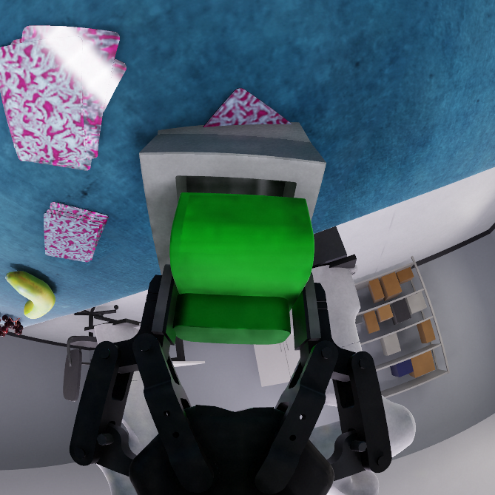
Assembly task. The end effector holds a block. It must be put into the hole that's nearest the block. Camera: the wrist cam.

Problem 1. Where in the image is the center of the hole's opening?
(233, 228)
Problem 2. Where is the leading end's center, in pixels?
(240, 235)
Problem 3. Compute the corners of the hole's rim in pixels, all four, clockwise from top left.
(175, 175), (297, 182), (277, 268), (184, 264)
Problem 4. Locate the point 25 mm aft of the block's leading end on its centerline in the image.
(239, 273)
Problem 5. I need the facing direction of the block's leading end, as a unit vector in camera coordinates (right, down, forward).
[0.02, -0.81, 0.59]
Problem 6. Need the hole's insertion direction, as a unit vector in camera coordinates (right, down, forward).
[0.00, -0.67, 0.74]
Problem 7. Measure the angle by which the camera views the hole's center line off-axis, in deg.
37.3
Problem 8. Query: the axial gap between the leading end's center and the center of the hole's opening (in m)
0.0074
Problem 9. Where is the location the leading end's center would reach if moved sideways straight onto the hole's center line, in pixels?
(233, 235)
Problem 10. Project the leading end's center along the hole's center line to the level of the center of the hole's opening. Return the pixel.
(240, 227)
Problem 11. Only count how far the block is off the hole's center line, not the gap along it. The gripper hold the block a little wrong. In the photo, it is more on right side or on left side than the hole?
Right side
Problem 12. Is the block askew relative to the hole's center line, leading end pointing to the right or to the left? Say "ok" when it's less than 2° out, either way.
ok
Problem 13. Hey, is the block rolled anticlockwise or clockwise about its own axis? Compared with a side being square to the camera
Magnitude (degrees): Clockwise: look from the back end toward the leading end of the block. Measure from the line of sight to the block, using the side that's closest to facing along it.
2.2° clockwise
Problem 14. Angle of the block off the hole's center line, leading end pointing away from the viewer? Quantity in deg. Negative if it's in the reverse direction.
-12.0
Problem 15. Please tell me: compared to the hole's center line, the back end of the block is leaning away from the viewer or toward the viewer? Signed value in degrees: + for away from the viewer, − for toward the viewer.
+12.0
